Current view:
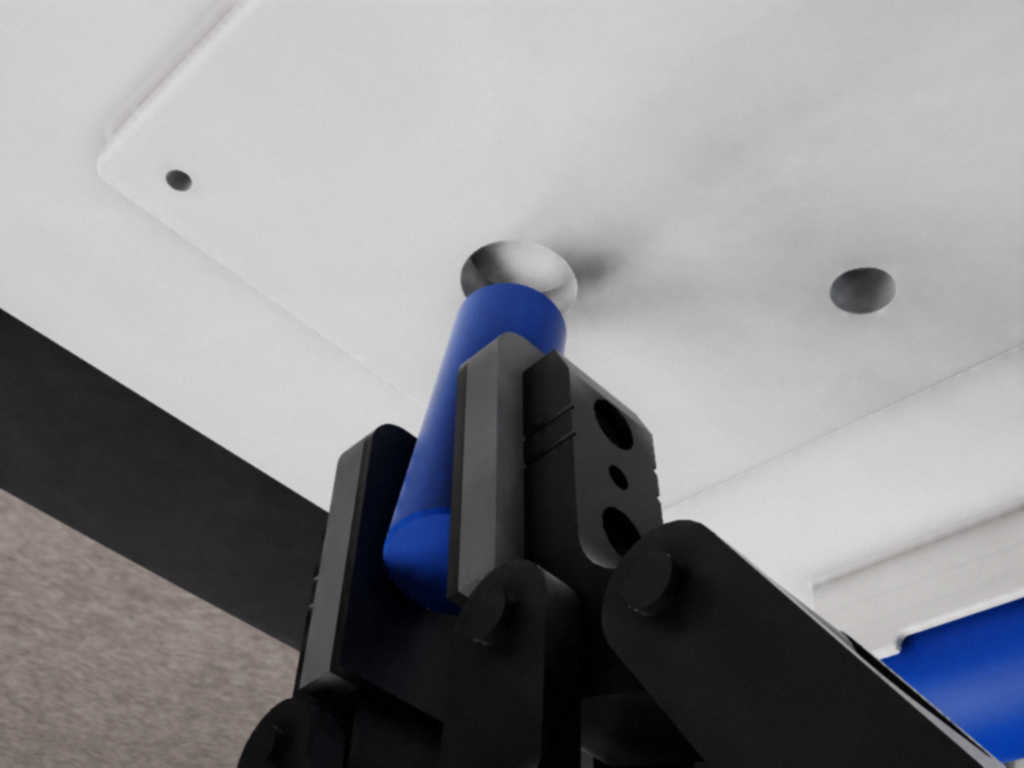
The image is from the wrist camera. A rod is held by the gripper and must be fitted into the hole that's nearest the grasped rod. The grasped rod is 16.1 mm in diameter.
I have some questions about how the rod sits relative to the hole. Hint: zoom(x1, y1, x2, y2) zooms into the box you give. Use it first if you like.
zoom(380, 170, 640, 430)
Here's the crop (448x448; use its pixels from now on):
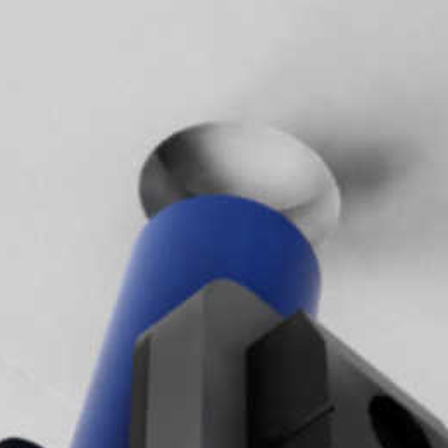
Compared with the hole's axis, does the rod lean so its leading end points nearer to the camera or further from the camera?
Further
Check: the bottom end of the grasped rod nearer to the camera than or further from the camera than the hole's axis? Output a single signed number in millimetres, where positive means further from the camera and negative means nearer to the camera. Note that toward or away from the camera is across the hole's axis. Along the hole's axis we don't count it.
-0.4
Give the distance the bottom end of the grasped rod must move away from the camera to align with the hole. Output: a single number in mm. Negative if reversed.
0.4
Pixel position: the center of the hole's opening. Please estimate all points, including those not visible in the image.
(238, 198)
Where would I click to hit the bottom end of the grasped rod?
(225, 276)
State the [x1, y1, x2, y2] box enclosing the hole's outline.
[140, 123, 338, 269]
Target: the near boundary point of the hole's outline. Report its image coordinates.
(251, 124)
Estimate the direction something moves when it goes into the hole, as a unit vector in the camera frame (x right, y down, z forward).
[0.12, -0.74, 0.66]
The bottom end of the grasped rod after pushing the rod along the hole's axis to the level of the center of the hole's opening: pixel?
(239, 195)
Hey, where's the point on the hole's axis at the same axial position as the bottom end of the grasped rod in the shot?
(225, 279)
